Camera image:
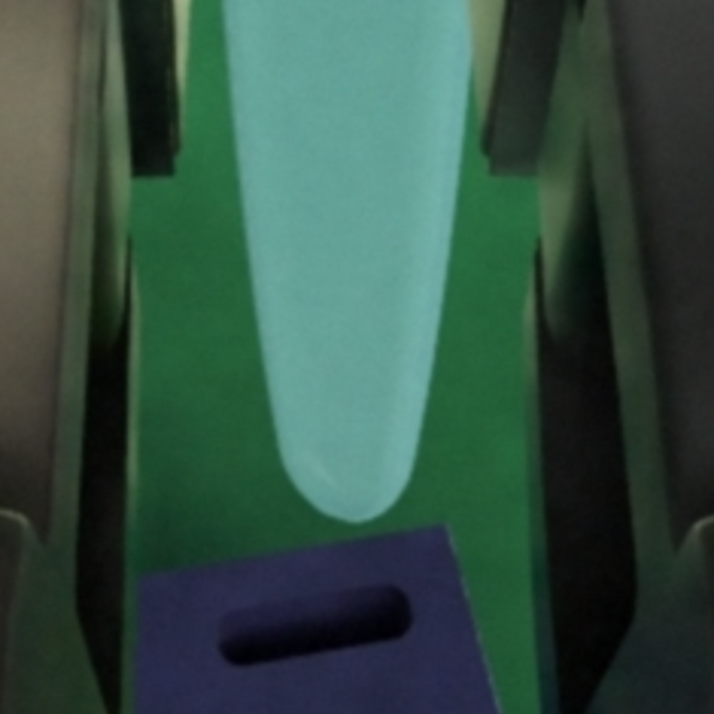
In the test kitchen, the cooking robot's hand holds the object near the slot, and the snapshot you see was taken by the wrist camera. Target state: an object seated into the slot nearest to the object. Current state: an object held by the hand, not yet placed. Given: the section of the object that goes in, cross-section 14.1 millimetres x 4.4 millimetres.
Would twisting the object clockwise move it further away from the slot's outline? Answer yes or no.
Yes
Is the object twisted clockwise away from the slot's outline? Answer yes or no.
Yes
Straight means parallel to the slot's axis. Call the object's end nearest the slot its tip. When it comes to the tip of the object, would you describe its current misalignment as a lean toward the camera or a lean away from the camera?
Toward
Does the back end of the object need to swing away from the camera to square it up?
No
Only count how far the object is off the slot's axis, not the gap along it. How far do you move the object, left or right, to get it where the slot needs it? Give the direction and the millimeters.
2.3 mm left
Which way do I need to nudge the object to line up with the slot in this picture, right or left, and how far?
Left, 2.3 mm
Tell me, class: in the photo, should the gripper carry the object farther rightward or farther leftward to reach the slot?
It should carry it farther leftward.
